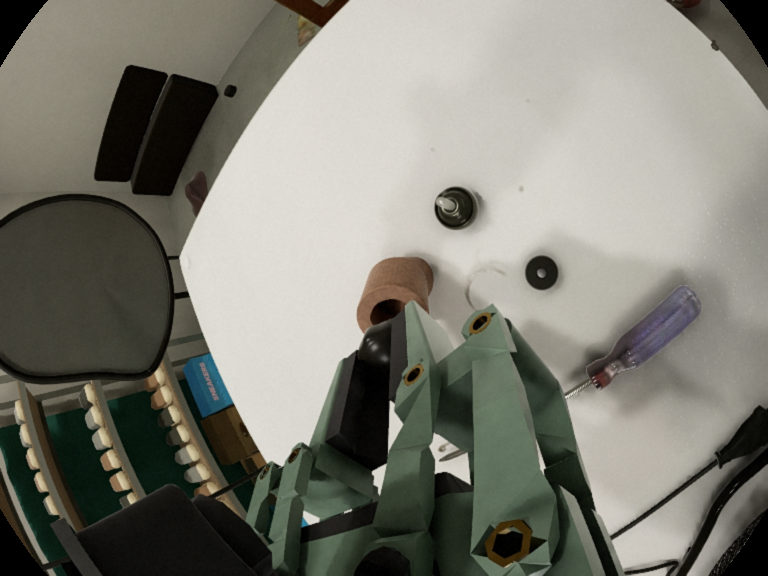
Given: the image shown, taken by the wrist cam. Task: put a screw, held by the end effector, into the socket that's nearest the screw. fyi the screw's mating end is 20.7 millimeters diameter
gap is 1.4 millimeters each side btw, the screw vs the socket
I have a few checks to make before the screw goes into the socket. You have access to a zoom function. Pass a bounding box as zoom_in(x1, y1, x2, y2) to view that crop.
zoom_in(320, 280, 440, 400)
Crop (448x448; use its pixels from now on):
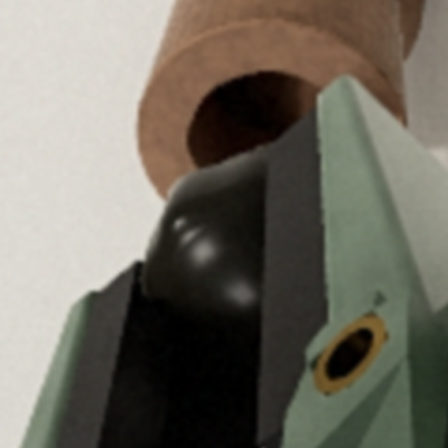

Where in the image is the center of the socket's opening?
(270, 144)

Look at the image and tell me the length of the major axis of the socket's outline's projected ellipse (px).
169

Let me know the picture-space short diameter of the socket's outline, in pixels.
140

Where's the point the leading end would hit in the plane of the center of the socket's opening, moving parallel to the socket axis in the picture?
(272, 145)

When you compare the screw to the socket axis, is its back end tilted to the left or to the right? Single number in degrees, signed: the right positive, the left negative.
+1

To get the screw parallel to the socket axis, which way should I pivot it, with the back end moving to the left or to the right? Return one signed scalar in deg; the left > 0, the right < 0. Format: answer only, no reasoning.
+1

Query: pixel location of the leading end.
(270, 161)

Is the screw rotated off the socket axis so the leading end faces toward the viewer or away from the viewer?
Away

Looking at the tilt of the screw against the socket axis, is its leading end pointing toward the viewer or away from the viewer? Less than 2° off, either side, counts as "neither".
Away

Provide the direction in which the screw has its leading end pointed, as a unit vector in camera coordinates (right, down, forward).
[0.07, -0.34, 0.94]

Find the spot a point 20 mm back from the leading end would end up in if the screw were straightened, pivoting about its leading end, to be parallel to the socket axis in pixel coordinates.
(258, 251)

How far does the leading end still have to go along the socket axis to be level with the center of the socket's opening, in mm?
4.1 mm

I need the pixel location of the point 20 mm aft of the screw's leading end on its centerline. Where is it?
(263, 234)
